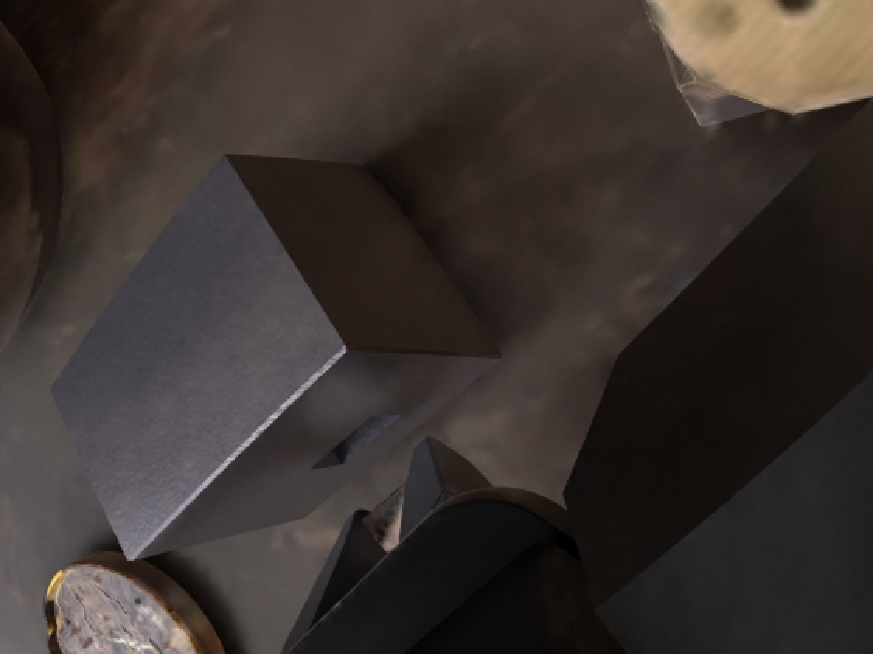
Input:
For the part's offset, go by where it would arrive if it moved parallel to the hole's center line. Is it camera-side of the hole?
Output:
Yes.
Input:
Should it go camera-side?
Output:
No.
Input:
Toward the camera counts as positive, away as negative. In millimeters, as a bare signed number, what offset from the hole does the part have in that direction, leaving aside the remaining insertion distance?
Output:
2.3
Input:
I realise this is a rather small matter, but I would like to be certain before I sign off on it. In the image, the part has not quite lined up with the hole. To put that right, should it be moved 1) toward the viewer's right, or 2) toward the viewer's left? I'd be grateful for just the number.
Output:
2
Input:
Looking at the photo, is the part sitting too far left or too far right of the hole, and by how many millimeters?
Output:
Too far right, 3.4 mm
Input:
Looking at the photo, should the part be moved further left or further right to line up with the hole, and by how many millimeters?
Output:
Further left, 3.4 mm
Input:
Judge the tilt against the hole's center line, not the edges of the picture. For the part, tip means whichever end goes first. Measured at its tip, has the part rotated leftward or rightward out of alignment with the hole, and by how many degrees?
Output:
Leftward, 8°
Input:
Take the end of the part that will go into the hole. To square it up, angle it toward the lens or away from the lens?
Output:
Away from the lens
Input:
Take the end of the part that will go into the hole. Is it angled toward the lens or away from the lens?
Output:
Toward the lens
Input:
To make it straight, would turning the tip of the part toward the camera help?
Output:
No
